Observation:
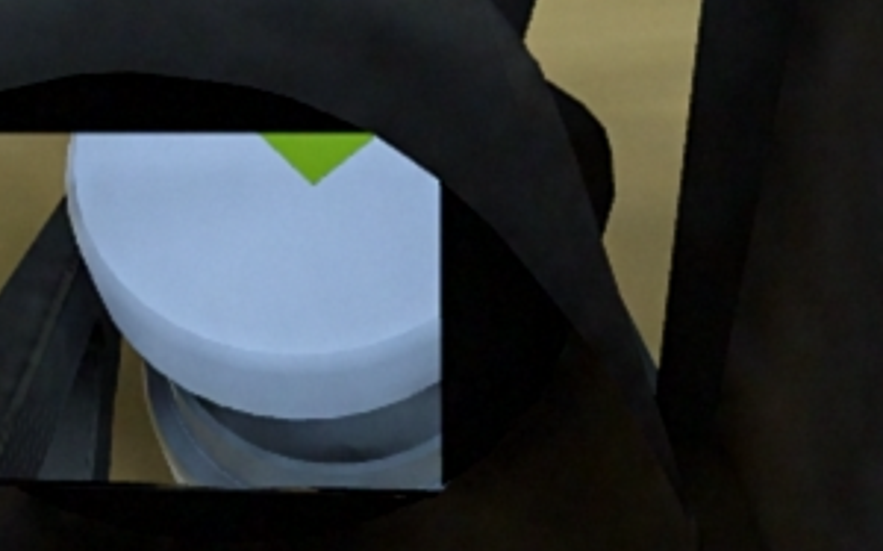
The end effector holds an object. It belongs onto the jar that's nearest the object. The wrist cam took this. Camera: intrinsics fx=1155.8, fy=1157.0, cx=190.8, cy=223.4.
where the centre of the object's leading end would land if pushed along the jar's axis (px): [307, 261]
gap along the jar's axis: 10.8 mm

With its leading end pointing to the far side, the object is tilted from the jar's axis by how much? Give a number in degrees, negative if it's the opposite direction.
2

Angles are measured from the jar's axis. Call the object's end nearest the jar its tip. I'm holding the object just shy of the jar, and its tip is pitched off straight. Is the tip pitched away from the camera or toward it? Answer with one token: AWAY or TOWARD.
AWAY
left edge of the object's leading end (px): [89, 224]
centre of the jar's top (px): [333, 297]

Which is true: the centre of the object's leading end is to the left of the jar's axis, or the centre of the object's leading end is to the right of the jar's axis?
left

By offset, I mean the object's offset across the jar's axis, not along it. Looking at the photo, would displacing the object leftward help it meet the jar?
No
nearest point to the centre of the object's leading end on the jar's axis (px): [331, 250]
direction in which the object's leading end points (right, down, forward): [0.12, 0.48, 0.87]
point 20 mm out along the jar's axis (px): [330, 205]

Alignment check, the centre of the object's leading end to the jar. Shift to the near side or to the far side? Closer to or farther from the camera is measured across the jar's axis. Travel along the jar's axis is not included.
near side
